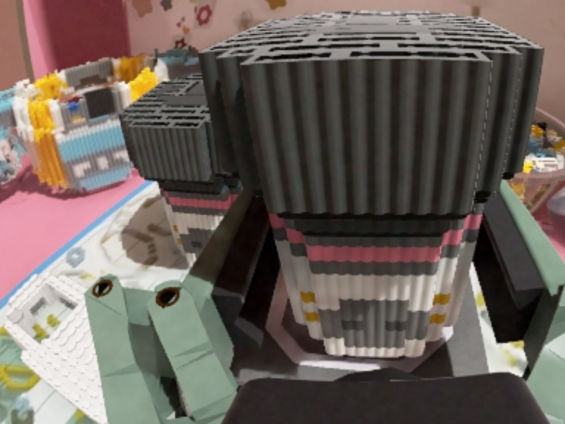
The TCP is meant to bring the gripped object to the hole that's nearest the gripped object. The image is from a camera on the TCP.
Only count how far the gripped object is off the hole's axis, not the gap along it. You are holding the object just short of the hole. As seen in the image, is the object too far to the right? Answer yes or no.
Yes
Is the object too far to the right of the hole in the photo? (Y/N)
Y
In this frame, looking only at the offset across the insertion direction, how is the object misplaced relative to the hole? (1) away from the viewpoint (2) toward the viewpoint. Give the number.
2
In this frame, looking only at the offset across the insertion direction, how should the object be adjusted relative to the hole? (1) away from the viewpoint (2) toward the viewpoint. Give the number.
1
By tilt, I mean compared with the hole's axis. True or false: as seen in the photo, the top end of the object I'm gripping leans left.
True
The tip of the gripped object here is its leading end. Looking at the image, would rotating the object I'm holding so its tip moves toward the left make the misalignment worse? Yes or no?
No
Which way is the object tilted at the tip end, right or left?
Right
